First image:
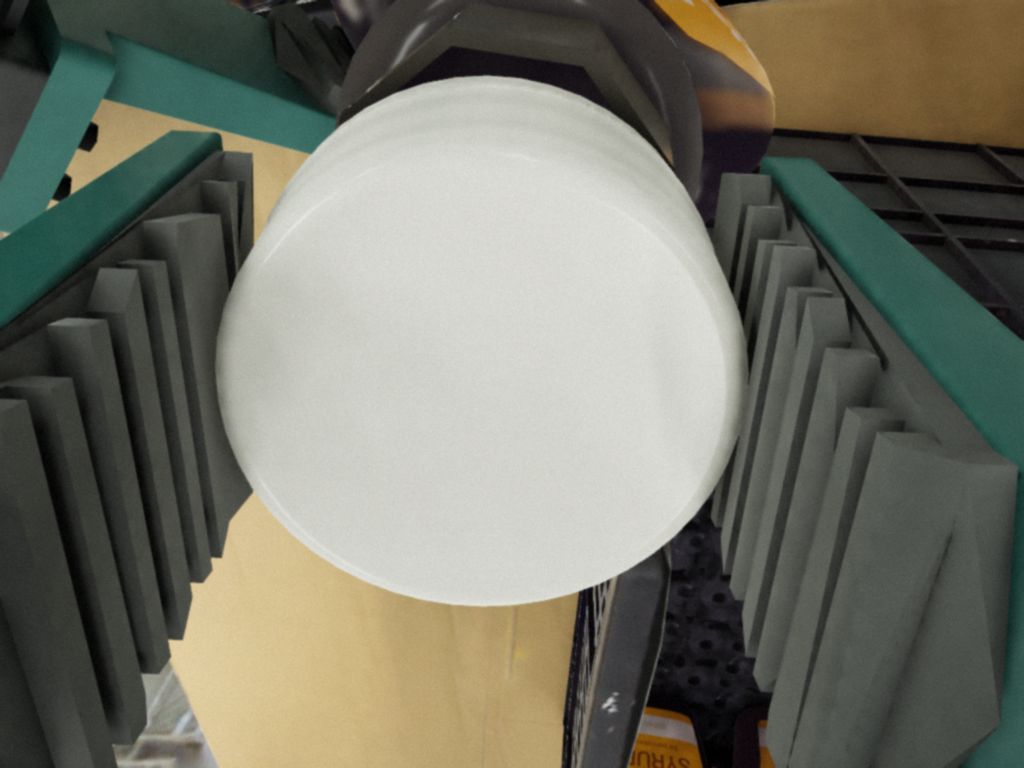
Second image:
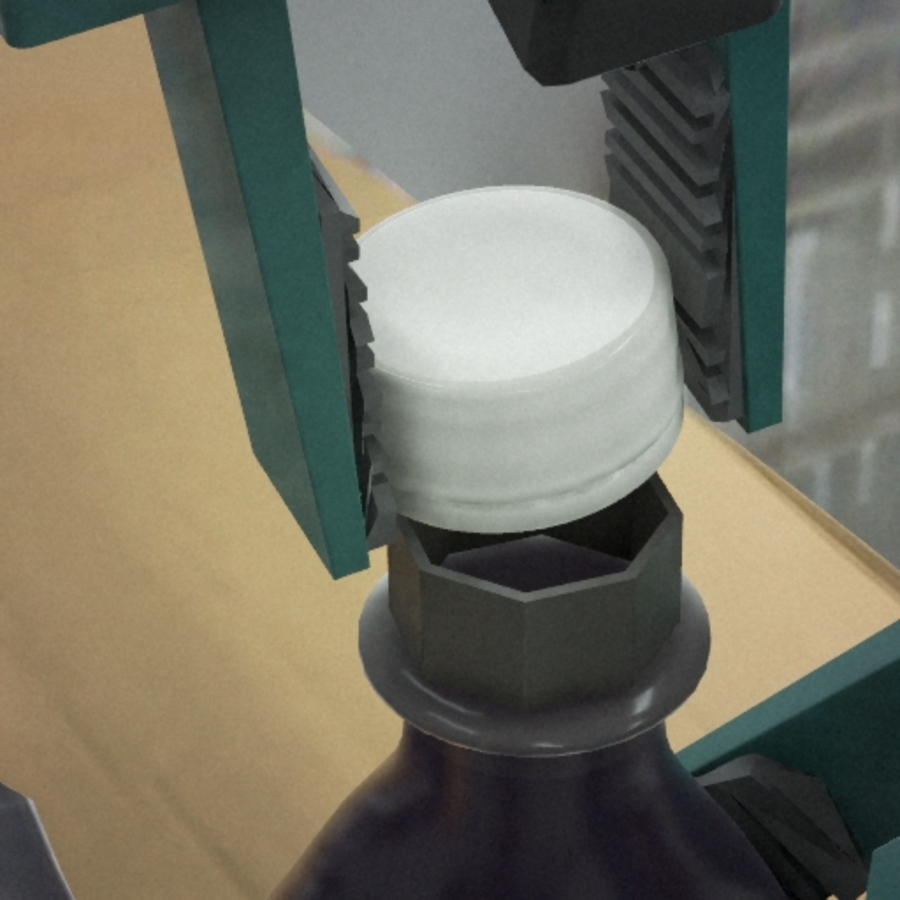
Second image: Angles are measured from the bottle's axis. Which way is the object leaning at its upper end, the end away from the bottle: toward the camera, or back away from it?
Toward the camera
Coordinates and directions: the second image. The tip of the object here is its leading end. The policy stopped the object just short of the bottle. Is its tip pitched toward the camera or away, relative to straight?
Its tip is pitched away from the camera.
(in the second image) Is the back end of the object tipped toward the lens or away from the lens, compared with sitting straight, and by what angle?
Toward the lens, 3°
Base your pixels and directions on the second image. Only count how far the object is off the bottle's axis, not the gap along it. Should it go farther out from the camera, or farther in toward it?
Farther in toward the camera, 4.7 mm.
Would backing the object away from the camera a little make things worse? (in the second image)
Yes
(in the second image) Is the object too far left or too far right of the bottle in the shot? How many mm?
Left, 2.4 mm
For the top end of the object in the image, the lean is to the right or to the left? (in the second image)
left
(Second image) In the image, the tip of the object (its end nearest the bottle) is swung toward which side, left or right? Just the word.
right
